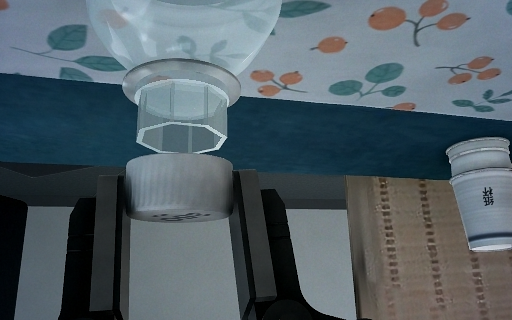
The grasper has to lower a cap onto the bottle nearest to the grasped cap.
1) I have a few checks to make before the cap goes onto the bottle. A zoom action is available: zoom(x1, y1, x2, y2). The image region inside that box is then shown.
zoom(70, 100, 230, 260)
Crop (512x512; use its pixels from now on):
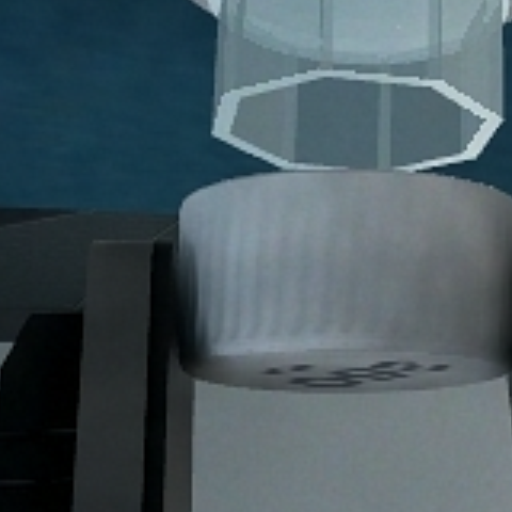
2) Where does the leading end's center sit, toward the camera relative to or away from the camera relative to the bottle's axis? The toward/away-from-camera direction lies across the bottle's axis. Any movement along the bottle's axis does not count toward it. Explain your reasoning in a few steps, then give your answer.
Leading end at [353, 210], bottle at [356, 127]
Gap along the axis ≈ 4.0 mm
Pushed straight on, it lands at [354, 168]
Its miss has a component of 41.2 px away from the camera
Scale that way ≈ 4.08 px/mm
Offset = 41.2 / 4.08 = 10.1 mm
=> Away
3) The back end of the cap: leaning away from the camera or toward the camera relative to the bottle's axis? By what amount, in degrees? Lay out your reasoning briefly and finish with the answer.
Leading end at [353, 210]
10 mm back along its center line: [352, 322]
If it were straight, that would be at [350, 320]
The difference has a component of 2.5 px away from the camera
At about 2.89 px/mm, that's 2.5 / 2.89 = 0.9 mm
Its back end leans asin(0.9 / 10) = 5° that way, so its leading end points toward the camera
=> Away, 5°
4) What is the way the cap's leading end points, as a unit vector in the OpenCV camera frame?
[-0.03, -0.97, 0.24]
